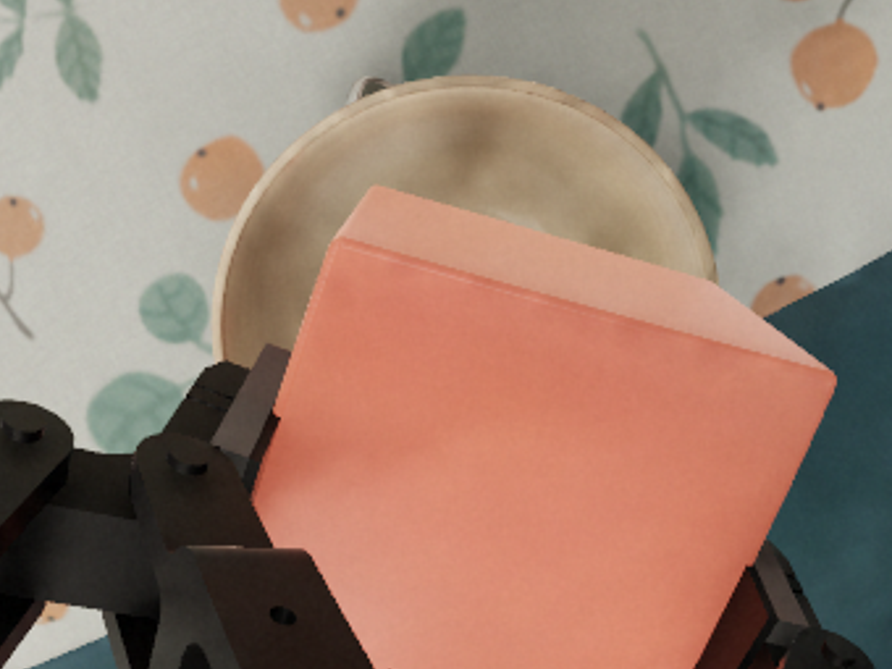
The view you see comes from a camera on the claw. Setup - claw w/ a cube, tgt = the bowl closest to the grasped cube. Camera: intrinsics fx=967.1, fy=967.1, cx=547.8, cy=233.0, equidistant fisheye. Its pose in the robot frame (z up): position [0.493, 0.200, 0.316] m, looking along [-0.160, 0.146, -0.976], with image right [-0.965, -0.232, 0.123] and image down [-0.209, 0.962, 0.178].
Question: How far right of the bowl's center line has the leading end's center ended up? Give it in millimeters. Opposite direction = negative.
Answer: +0.2
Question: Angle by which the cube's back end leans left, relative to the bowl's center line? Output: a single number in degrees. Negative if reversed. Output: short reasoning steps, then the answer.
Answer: Leading end at [481, 402]
50 mm back along its center line: [494, 505]
If it were straight, that would be at [500, 512]
The difference has a component of 4.4 px left
At about 6.5 px/mm, that's 4.4 / 6.5 = 0.7 mm
Its back end leans asin(0.7 / 50) = 1° that way, so its leading end points right
Answer: +1
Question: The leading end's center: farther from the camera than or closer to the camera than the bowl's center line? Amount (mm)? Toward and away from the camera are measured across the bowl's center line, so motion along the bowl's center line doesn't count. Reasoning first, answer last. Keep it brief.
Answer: Leading end at [481, 402], bowl at [470, 340]
Gap along the axis ≈ 23.9 mm
Pushed straight in, it lands at [475, 365]
Its miss has a component of 25.5 px farther from the camera
Scale that way ≈ 4.23 px/mm
Offset = 25.5 / 4.23 = 6.0 mm
Answer: farther, 6.0 mm
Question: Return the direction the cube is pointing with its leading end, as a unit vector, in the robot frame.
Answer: [-0.02, 0.02, -1.00]
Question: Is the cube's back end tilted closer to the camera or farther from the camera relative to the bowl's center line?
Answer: closer
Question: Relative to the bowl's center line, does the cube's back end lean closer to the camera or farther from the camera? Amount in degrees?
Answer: closer, 2°
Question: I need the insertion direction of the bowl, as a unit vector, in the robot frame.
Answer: [0.00, 0.00, -1.00]
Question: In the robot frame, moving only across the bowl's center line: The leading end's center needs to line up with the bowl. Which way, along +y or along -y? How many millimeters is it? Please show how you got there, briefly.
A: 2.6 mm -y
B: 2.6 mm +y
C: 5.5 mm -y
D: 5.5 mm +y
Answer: Move right ≈ -0.2 mm, along [-0.93, -0.36, 0.00]
Move farther from the camera ≈ -6.0 mm, along [-0.36, 0.93, 0.00]
y: -0.2 × -0.36 + -6.0 × 0.93 = -5.5 mm
Answer: C
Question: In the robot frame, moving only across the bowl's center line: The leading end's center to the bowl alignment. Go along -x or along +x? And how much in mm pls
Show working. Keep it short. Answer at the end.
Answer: Move right ≈ -0.2 mm, along [-0.93, -0.36, 0.00]
Move farther from the camera ≈ -6.0 mm, along [-0.36, 0.93, 0.00]
x: -0.2 × -0.93 + -6.0 × -0.36 = 2.3 mm
Answer: +x, 2.3 mm
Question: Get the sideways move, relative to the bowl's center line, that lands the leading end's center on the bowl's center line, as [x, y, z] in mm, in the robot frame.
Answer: [2.4, -5.5, 0.0]
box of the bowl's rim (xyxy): [222, 86, 712, 559]
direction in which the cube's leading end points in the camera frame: [-0.11, -0.15, 0.98]
